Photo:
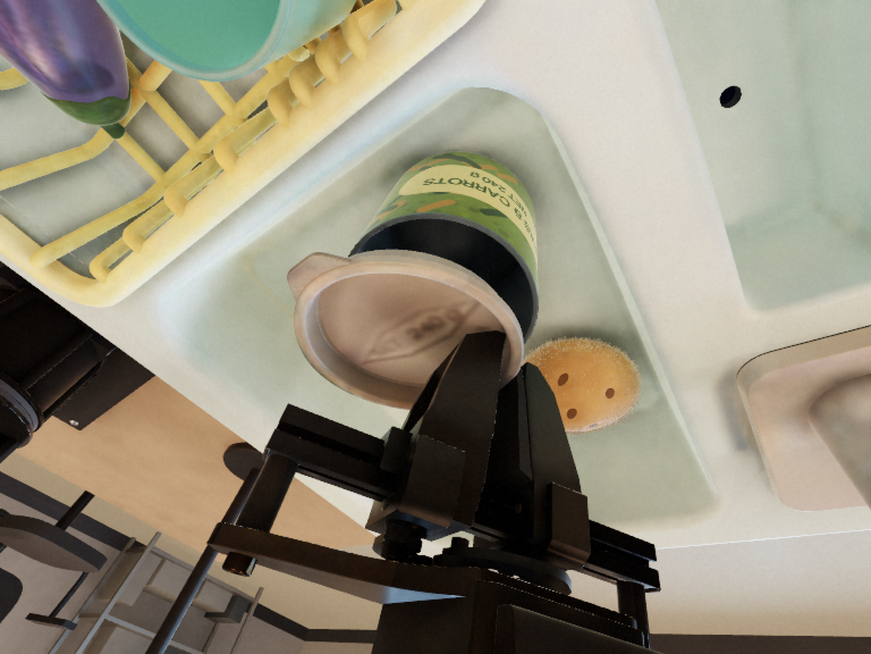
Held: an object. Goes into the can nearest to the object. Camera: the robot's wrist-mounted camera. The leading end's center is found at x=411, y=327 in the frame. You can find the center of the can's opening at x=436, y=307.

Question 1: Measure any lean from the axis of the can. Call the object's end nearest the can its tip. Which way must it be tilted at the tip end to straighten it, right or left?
right
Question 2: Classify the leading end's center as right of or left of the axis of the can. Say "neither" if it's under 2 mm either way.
left
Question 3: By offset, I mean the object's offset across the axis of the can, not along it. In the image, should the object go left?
No
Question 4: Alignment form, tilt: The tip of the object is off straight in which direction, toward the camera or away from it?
The tip is off straight by 8° toward the camera.
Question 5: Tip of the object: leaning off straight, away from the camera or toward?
Toward
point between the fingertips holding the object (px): x=492, y=366
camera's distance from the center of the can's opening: 12.9 cm
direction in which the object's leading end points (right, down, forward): [0.10, -0.75, 0.66]
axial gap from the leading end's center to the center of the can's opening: 12.4 mm
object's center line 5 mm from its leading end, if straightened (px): x=408, y=338
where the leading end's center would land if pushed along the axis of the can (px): x=420, y=303
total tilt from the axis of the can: 10°
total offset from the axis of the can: 5.5 mm
